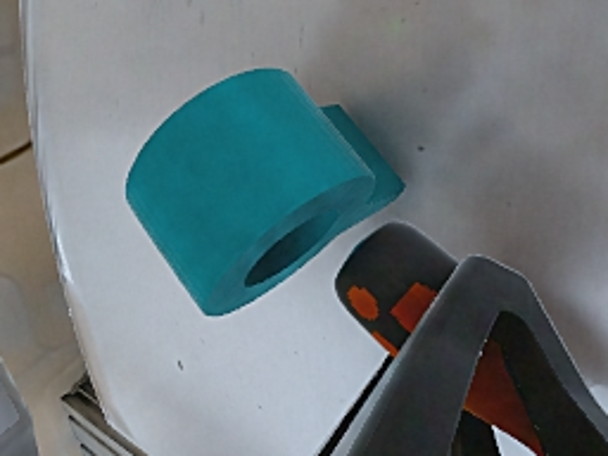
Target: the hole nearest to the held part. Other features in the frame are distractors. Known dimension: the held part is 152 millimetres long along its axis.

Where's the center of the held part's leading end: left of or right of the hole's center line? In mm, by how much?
11.5 mm right
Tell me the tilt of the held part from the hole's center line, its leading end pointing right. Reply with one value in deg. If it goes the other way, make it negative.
-8
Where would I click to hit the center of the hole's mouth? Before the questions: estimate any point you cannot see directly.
(292, 248)
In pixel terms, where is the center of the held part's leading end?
(358, 246)
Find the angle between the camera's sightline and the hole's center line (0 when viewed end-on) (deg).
77
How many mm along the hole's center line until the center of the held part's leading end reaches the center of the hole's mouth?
8.5 mm
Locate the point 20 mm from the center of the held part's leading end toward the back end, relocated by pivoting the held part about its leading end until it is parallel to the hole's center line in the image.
(416, 318)
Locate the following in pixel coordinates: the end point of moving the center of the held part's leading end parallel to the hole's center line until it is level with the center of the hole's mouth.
(334, 217)
